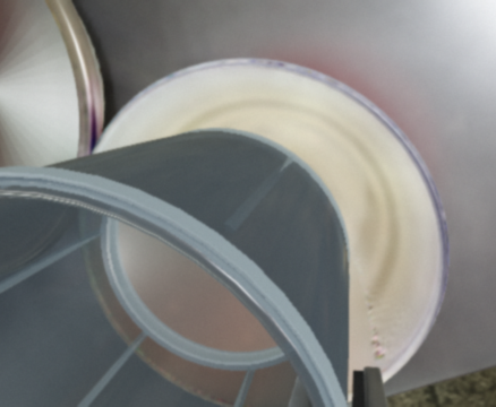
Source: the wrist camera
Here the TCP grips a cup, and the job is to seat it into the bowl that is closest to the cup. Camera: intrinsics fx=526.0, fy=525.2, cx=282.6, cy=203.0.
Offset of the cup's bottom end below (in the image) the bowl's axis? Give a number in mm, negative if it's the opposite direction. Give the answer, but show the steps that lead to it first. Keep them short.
Leading end at [225, 250], bowl at [250, 255]
Gap along the axis ≈ 9.1 mm
Pushed straight in, it lands at [230, 244]
Its miss has a component of 10.1 px toward the top of the picture
Scale that way ≈ 1.73 px/mm
Offset = 10.1 / 1.73 = 5.8 mm
=> -5.8
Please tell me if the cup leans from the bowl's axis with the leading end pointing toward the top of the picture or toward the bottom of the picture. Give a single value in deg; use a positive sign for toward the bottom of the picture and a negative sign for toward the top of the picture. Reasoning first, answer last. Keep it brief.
Leading end at [225, 250]
50 mm back along its center line: [190, 294]
If it were straight, that would be at [190, 295]
The difference has a component of 0.9 px toward the top of the picture
At about 2.09 px/mm, that's 0.9 / 2.09 = 0.4 mm
Its rear end leans asin(0.4 / 50) = 0° that way
=> 0
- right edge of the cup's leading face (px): [350, 260]
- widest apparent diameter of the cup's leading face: 248 px
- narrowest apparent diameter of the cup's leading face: 220 px
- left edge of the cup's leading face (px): [111, 241]
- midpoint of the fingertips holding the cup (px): [339, 403]
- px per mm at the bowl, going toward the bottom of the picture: 1.7
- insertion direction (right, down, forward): [0.20, -0.30, 0.93]
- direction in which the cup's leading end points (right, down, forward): [0.20, -0.29, 0.94]
